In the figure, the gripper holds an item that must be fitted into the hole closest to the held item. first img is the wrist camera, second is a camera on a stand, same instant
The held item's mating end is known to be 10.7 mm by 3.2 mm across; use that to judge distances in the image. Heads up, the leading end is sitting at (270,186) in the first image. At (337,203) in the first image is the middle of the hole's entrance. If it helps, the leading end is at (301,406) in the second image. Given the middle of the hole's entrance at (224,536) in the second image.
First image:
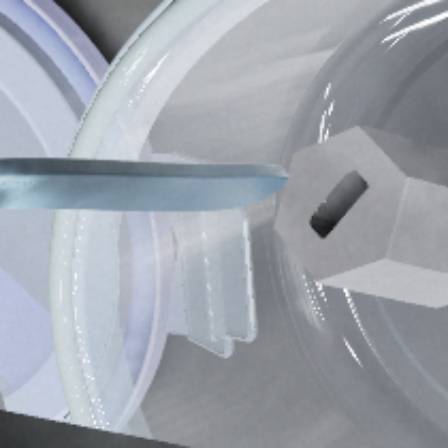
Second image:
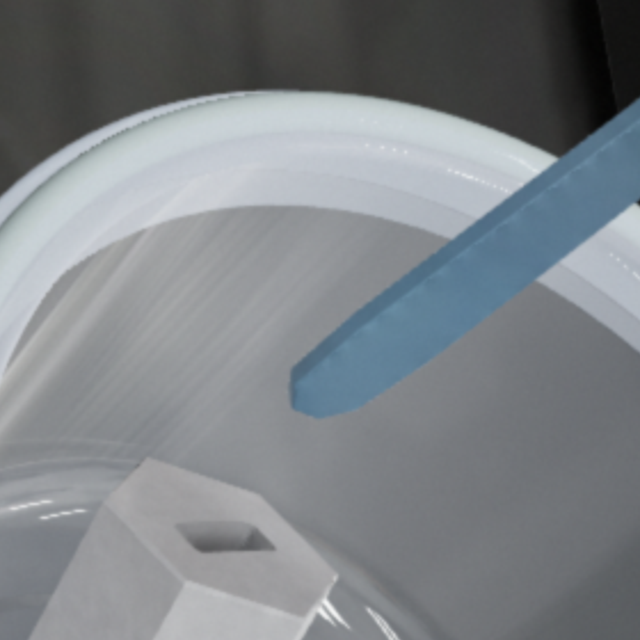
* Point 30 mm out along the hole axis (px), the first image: (215,173)
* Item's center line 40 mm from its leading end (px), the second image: (582,180)
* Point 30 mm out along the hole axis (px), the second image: (354,304)
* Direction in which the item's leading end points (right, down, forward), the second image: [-0.70, 0.50, 0.51]
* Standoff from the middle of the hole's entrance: 17.3 mm
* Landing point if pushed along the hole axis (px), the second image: (227,537)
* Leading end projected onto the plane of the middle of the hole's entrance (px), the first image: (339,203)
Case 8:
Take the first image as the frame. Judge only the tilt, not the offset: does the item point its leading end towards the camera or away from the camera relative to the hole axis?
Away
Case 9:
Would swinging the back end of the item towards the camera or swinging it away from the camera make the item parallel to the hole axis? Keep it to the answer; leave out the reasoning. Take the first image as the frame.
Away
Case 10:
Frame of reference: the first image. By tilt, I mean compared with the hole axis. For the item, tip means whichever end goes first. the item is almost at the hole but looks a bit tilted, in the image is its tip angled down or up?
its tip is angled up.
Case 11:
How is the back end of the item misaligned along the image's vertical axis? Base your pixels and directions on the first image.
Tilted down
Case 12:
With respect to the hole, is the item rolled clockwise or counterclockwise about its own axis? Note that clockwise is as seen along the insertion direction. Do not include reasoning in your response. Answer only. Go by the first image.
Clockwise
